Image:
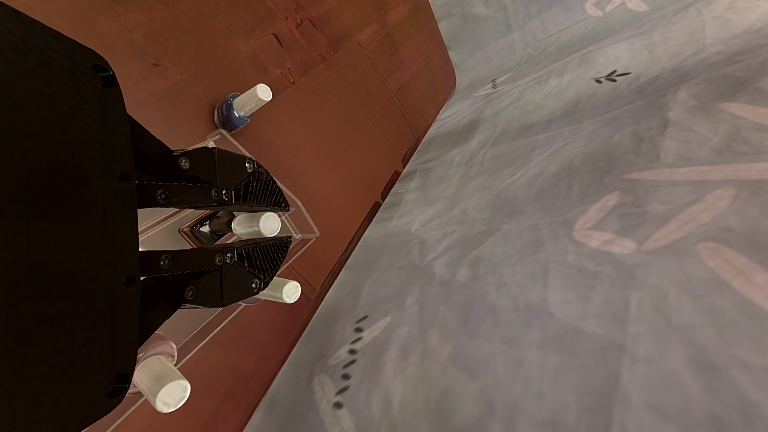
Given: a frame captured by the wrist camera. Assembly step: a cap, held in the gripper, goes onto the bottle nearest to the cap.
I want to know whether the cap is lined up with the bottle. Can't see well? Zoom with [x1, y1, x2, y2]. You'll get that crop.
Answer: [180, 160, 280, 260]
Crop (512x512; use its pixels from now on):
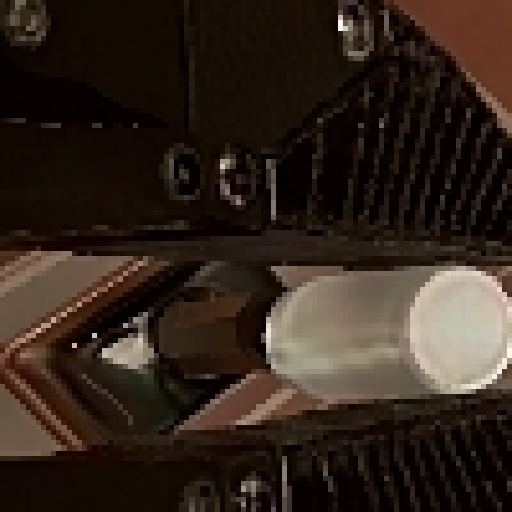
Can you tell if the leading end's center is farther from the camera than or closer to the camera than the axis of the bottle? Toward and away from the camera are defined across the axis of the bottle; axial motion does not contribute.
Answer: Closer
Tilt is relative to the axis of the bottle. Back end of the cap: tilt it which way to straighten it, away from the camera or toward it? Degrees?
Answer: Toward the camera, 5°
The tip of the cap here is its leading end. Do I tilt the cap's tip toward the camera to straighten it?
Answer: No.
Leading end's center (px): (327, 338)
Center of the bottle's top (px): (277, 329)
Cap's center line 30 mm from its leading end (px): (463, 328)
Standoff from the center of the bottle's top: 23 mm
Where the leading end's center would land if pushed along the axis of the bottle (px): (253, 345)
